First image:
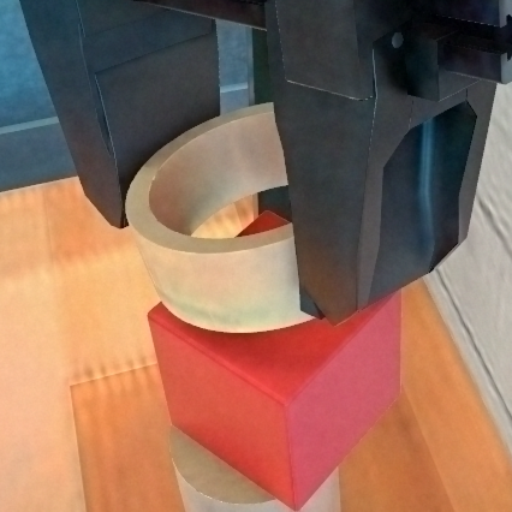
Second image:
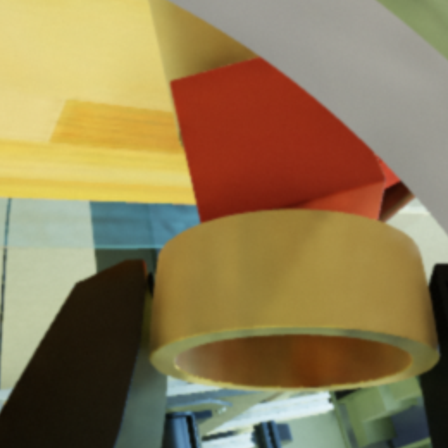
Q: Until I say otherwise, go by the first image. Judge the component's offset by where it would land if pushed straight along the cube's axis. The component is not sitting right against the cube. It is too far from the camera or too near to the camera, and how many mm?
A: Too far from the camera, by 6.2 mm.
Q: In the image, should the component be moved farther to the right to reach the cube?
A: No
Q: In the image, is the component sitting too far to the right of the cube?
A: Yes
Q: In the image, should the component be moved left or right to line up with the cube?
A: Left
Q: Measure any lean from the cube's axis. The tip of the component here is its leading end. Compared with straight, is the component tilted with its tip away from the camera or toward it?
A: It's tilted with its tip toward the camera.
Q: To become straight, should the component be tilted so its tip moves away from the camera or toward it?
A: It should be tilted so its tip moves away from the camera.
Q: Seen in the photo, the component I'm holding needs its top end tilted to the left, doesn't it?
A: No
